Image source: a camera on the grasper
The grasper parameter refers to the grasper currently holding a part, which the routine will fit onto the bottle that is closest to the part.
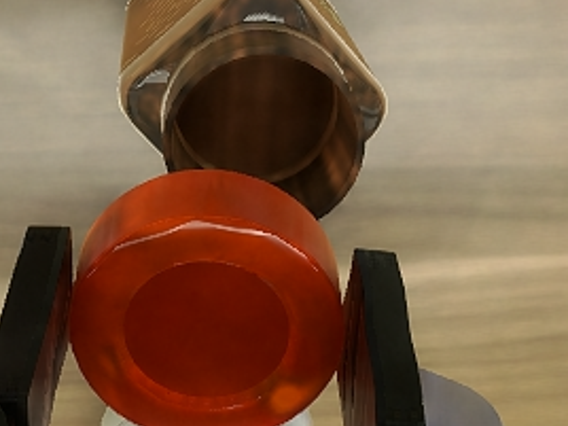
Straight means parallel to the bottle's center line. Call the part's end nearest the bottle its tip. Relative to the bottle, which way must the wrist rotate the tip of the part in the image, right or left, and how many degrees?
Left, 3.4 degrees

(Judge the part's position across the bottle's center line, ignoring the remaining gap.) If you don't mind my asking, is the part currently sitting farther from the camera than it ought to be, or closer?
farther

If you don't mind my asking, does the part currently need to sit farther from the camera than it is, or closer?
closer

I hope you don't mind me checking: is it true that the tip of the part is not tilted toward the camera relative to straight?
No

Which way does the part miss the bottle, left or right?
left

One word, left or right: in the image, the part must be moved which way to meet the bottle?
right
